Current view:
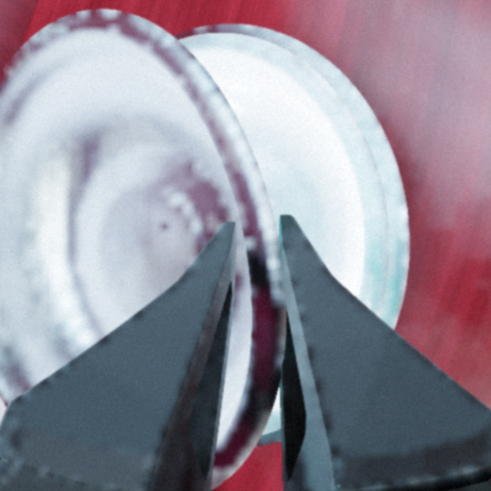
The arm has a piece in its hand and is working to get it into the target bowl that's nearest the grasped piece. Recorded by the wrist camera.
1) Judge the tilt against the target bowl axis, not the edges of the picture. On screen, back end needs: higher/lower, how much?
Higher, 4°
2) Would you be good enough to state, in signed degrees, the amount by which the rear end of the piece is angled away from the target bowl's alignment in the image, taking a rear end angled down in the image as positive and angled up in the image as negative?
+4°
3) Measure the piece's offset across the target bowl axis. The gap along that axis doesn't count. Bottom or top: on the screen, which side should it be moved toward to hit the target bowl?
top
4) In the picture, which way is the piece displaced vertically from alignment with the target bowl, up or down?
Down
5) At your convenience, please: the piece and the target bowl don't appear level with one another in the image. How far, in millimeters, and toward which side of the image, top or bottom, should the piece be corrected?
Toward the top, 7.7 mm
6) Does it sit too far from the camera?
Yes.
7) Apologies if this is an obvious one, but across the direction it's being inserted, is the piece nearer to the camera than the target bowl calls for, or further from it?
further
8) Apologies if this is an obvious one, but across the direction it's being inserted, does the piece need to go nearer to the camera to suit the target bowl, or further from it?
nearer
